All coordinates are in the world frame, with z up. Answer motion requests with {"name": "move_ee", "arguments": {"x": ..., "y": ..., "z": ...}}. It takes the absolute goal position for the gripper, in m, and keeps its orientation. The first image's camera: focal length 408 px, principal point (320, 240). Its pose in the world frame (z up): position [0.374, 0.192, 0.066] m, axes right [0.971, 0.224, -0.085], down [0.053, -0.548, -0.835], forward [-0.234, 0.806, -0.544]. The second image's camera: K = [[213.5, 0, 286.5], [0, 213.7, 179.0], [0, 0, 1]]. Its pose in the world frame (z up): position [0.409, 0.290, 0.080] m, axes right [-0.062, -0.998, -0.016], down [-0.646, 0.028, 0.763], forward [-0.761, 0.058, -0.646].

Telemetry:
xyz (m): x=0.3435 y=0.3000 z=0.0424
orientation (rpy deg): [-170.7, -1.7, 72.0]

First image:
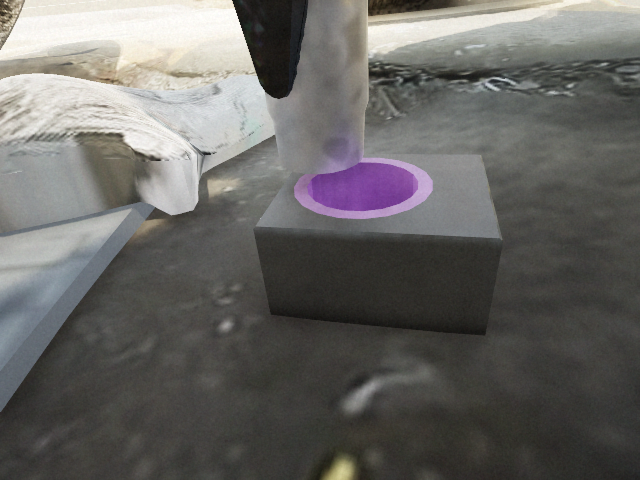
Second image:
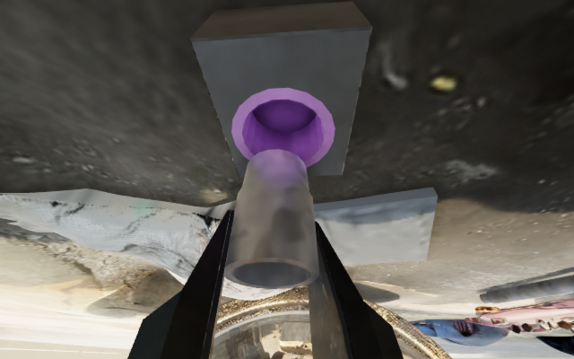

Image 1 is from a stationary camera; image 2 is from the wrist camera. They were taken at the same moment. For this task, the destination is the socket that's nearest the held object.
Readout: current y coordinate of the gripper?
0.3000

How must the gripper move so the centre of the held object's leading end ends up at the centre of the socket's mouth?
{"name": "move_ee", "arguments": {"x": 0.3554, "y": 0.2966, "z": 0.0356}}

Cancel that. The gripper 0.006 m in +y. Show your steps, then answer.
Now at x=0.3435 y=0.3000 z=0.0424
Move by x=0.0000 y=0.0060 z=0.0000
x: 0.3435 + 0.0000 = 0.3435
y: 0.3000 + 0.0060 = 0.3060
z: 0.0424 + 0.0000 = 0.0424
=> {"name": "move_ee", "arguments": {"x": 0.3435, "y": 0.3060, "z": 0.0424}}
